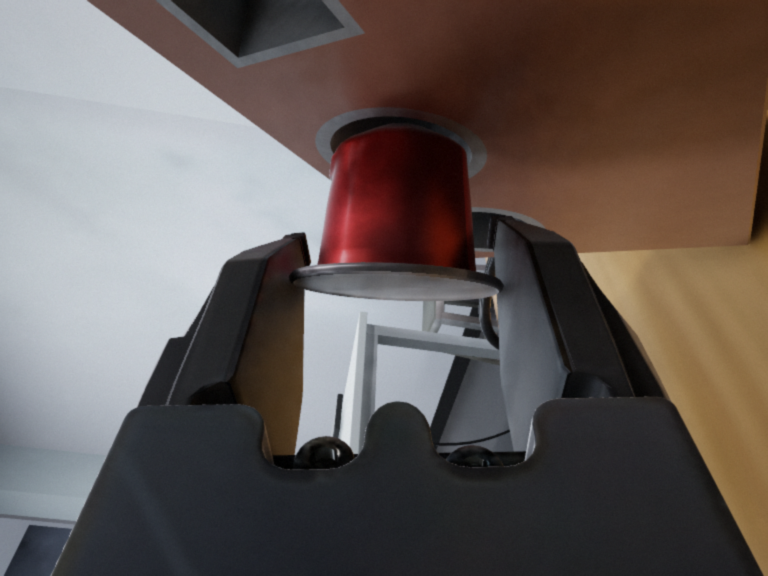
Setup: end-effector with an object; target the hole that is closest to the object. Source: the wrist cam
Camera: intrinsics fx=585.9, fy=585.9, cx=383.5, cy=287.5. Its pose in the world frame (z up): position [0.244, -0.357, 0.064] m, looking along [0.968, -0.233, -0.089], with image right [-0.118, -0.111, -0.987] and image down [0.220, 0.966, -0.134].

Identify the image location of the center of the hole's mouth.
[400, 153]
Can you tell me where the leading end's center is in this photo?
[402, 135]
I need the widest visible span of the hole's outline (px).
141
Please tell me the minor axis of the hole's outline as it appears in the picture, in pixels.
65
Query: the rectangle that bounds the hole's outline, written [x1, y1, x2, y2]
[330, 116, 471, 183]
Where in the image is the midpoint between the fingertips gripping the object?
[398, 239]
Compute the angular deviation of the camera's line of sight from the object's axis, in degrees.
68
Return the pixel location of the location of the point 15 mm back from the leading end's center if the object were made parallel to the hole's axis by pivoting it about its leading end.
[393, 213]
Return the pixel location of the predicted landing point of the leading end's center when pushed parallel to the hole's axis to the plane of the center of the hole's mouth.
[403, 126]
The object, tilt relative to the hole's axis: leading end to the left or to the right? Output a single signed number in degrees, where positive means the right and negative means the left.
-4
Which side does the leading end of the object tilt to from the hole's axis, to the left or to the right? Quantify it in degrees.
4 degrees left
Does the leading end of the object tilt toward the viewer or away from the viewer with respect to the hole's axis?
toward
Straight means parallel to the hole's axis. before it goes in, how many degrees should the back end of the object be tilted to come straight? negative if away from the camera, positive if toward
+6°
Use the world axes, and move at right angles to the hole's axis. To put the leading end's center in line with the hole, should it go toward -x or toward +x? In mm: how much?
11 mm +x
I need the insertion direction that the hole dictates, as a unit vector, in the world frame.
[0.00, -1.00, 0.00]
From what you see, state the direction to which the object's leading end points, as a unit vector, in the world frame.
[-0.10, -0.99, 0.07]
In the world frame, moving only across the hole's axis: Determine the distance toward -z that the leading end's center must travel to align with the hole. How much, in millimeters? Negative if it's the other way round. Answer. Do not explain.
1
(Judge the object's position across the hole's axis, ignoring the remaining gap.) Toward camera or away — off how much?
11 mm toward the camera.
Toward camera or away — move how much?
11 mm away from the camera.
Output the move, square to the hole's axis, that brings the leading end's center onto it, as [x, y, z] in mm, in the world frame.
[10.9, 0.0, -1.1]
